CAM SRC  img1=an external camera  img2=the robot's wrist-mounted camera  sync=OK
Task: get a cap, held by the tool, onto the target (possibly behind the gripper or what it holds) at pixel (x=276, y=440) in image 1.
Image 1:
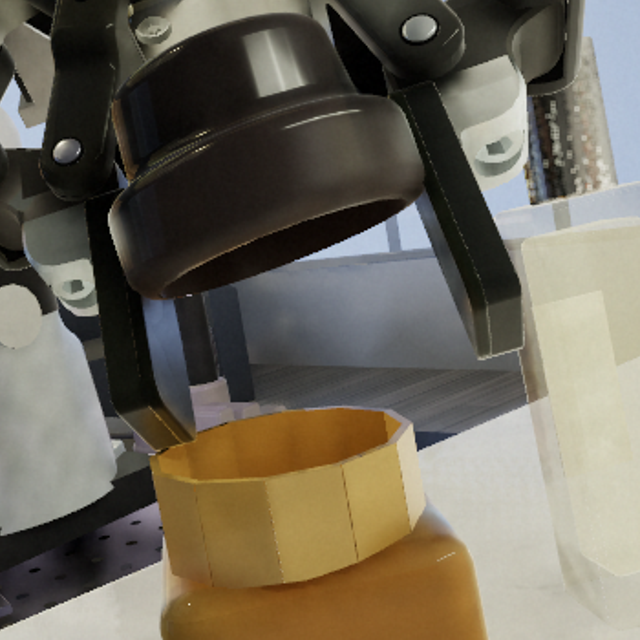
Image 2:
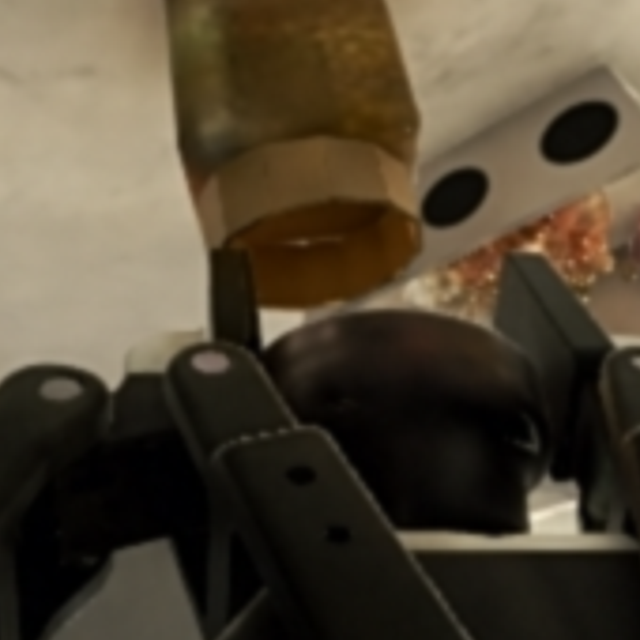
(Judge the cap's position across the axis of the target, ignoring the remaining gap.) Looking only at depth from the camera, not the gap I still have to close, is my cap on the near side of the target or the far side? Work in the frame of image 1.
It's on the far side.

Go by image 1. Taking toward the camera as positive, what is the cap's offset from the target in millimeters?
-5 mm

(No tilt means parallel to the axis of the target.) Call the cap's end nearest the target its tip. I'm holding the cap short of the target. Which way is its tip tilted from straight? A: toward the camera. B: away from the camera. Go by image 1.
A

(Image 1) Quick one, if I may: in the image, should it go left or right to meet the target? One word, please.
left

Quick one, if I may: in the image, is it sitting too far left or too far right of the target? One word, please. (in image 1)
right

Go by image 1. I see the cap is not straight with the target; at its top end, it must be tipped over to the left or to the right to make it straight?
It must be tipped to the right.

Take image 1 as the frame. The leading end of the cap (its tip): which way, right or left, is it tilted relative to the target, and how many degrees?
Right, 10.2°

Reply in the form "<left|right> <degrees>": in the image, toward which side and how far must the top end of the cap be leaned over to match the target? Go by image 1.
right 10.2
